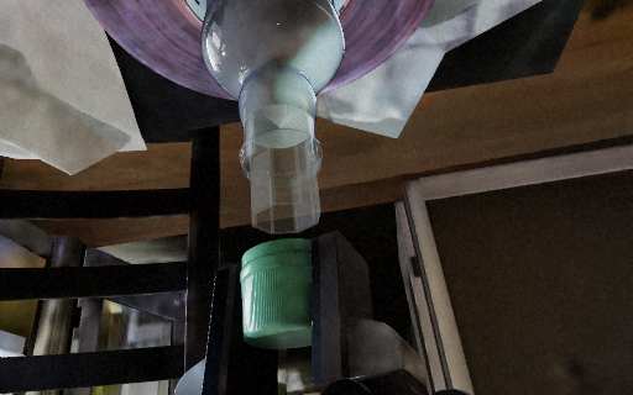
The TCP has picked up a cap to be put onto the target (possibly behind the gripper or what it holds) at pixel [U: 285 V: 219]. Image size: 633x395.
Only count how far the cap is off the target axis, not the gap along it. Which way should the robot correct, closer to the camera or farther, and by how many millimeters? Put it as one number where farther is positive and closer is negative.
-4.8 mm
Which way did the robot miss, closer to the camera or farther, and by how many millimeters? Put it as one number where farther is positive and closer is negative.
+4.8 mm
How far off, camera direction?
4.8 mm too far from the camera.
